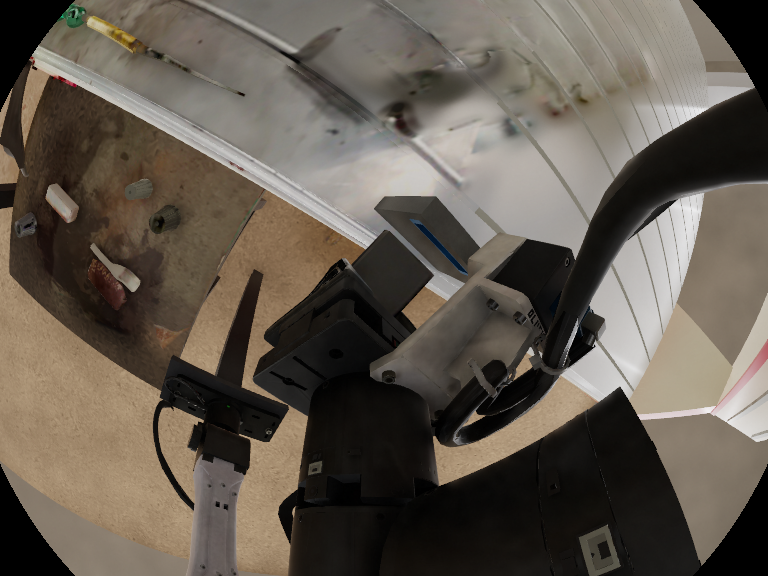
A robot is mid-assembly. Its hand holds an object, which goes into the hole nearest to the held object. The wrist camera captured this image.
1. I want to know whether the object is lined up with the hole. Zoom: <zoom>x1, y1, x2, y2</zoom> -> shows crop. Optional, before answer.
<zoom>320, 170, 490, 340</zoom>
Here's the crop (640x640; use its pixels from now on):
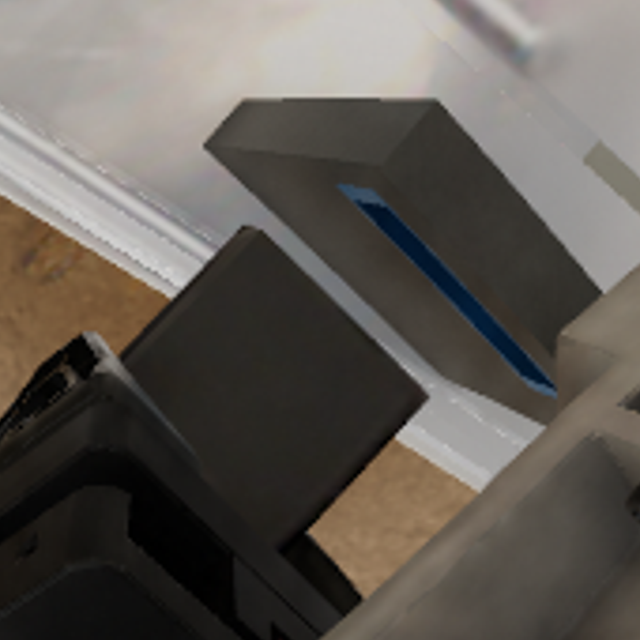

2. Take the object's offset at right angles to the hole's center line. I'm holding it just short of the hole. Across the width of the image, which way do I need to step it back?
To the right.

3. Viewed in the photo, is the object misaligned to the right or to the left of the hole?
Left

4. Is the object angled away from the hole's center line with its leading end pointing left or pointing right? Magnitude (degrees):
Right, 1.1°

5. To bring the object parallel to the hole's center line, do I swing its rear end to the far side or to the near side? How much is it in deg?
Near side, 0.4°

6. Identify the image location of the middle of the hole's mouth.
(460, 298)

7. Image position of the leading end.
(341, 312)

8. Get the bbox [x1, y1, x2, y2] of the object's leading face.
[244, 223, 431, 396]

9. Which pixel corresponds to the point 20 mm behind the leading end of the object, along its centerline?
(276, 388)

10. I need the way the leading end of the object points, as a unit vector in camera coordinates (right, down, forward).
[0.65, -0.76, -0.01]

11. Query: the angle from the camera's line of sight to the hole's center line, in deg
77.2°

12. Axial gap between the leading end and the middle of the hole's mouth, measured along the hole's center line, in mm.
17.8 mm

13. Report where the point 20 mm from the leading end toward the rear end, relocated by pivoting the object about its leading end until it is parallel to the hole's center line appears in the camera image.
(277, 389)

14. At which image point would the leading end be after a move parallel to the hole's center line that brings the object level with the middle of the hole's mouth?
(397, 245)
